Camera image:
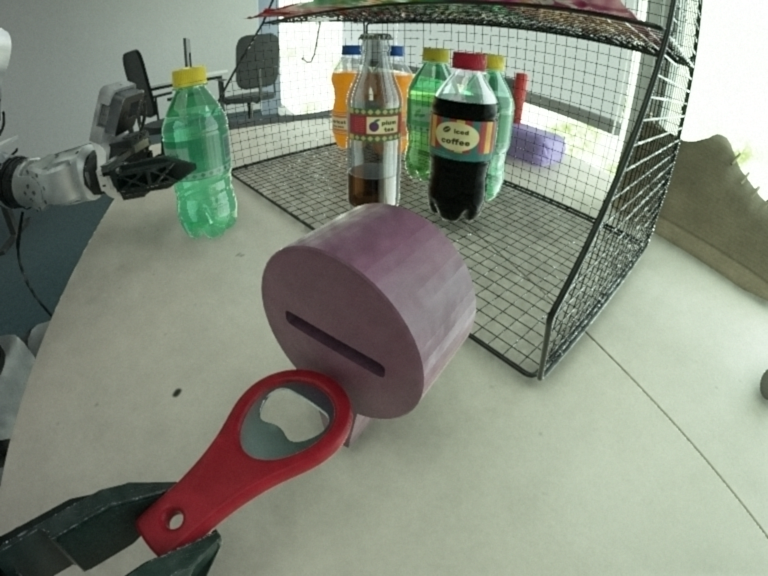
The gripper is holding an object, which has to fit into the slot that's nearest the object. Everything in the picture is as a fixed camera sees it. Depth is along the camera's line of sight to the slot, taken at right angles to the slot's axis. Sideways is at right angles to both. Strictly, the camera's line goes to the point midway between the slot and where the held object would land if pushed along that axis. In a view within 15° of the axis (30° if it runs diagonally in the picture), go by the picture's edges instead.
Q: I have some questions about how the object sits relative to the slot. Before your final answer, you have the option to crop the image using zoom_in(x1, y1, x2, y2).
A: zoom_in(110, 236, 450, 576)
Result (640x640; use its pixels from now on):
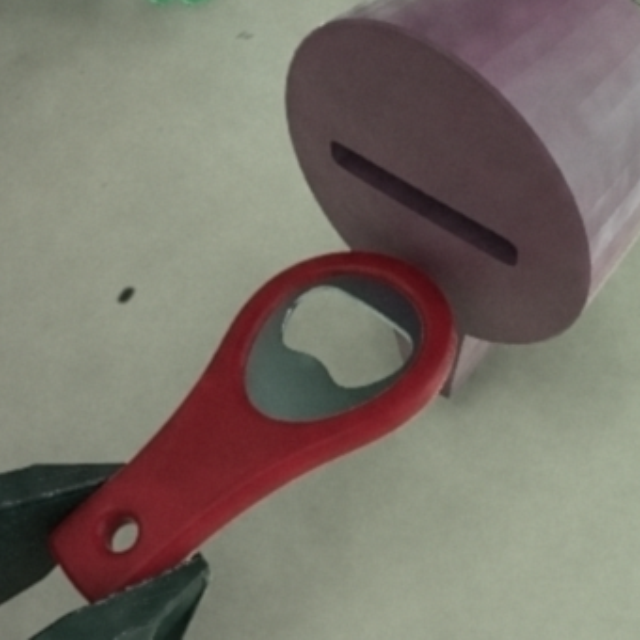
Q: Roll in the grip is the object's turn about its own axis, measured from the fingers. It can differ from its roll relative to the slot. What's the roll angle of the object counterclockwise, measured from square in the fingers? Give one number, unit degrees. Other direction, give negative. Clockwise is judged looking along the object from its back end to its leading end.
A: 6
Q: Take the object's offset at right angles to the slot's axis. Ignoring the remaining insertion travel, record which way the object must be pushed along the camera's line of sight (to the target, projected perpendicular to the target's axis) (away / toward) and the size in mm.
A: Toward, 19 mm
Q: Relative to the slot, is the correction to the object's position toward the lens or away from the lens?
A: Toward the lens
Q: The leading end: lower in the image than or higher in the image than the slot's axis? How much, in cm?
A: Lower, 1.0 cm
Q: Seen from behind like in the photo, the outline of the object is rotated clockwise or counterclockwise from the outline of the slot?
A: counterclockwise
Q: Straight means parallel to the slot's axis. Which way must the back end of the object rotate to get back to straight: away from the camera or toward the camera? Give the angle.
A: Toward the camera, 2°
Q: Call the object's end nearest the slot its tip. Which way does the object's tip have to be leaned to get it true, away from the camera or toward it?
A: Away
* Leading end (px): (414,269)
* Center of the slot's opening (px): (416,200)
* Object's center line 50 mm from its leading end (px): (249,424)
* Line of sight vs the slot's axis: 58°
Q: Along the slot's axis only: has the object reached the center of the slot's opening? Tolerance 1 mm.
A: Yes
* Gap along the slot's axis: 0.1 cm
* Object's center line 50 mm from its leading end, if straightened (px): (250,424)
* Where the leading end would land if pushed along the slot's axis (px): (417,267)
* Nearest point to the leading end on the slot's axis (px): (414,202)
